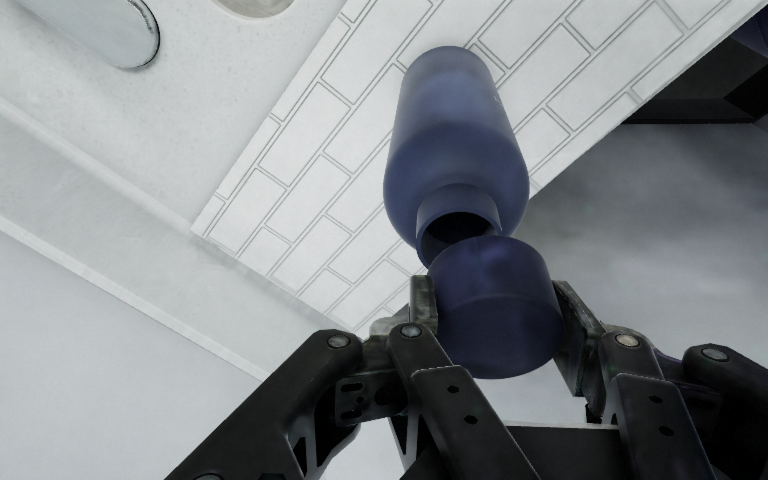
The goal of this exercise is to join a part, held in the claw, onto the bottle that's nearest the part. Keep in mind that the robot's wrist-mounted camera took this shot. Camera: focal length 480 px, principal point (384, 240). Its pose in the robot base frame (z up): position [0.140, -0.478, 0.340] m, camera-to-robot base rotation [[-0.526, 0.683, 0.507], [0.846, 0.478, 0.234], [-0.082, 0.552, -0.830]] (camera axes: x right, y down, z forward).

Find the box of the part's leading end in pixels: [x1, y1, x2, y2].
[425, 233, 547, 318]
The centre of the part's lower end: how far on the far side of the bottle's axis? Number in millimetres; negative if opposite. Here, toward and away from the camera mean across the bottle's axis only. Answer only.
-5.4
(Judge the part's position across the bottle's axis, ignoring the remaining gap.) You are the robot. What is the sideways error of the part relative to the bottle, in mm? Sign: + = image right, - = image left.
+8.3 mm
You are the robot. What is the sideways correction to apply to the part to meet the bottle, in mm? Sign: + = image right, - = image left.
-8.3 mm
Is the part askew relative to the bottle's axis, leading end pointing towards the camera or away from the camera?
Towards
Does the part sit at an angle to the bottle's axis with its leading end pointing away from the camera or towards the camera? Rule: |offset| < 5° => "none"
Towards
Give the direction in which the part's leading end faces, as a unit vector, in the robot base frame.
[-0.08, -0.09, -0.99]
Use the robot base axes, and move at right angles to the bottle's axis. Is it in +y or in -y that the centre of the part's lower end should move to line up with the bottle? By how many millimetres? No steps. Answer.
2.4 mm -y
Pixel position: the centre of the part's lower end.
(485, 279)
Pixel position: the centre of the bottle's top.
(459, 245)
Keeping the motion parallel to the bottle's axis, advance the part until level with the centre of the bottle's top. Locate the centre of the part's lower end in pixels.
(478, 232)
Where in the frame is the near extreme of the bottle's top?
(454, 207)
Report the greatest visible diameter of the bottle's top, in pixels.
88
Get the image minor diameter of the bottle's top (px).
72
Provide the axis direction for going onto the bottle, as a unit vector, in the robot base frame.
[0.00, 0.00, -1.00]
